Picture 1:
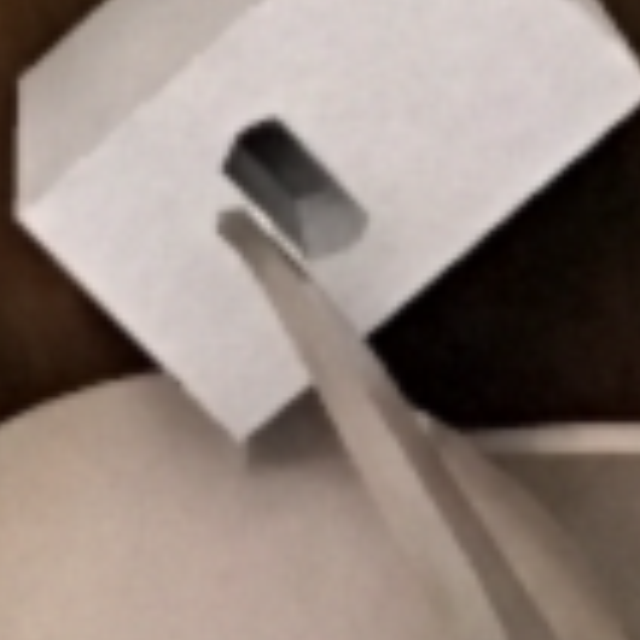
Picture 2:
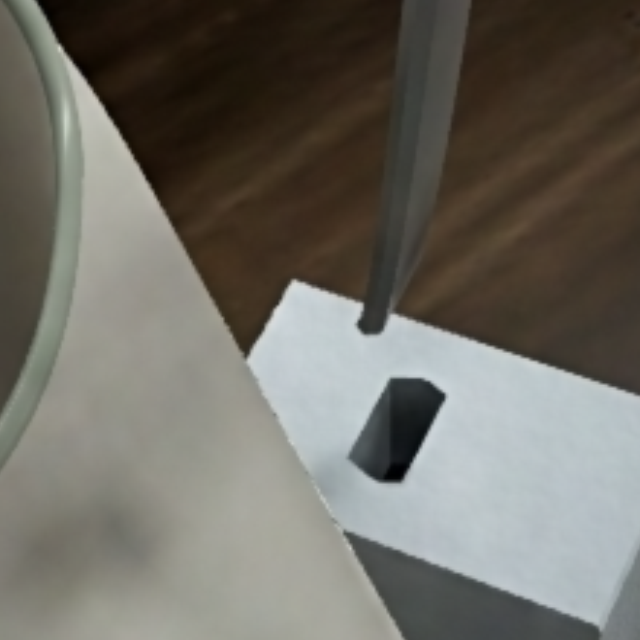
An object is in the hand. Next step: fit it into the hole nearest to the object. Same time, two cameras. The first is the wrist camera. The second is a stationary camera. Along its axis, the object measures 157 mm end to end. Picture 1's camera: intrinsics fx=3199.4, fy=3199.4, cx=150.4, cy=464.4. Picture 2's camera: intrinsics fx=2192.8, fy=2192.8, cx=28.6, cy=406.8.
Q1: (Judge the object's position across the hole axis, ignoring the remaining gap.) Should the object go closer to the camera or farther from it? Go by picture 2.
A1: Closer
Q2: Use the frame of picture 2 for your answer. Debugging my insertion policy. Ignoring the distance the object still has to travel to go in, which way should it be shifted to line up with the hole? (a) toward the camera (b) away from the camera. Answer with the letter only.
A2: a
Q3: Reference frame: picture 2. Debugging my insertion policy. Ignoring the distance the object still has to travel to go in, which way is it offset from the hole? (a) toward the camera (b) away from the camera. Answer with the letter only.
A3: b
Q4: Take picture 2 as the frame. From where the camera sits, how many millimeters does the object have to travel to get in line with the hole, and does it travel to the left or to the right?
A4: 0.8 mm, to the right
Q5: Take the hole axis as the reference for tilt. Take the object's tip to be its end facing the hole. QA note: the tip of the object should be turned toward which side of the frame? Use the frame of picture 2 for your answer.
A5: Right
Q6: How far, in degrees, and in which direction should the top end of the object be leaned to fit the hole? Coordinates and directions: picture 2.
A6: 5° to the left
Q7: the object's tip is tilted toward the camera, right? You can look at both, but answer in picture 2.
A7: no
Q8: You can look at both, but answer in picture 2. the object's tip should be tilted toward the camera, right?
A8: yes
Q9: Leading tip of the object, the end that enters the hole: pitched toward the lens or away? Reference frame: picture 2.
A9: Away
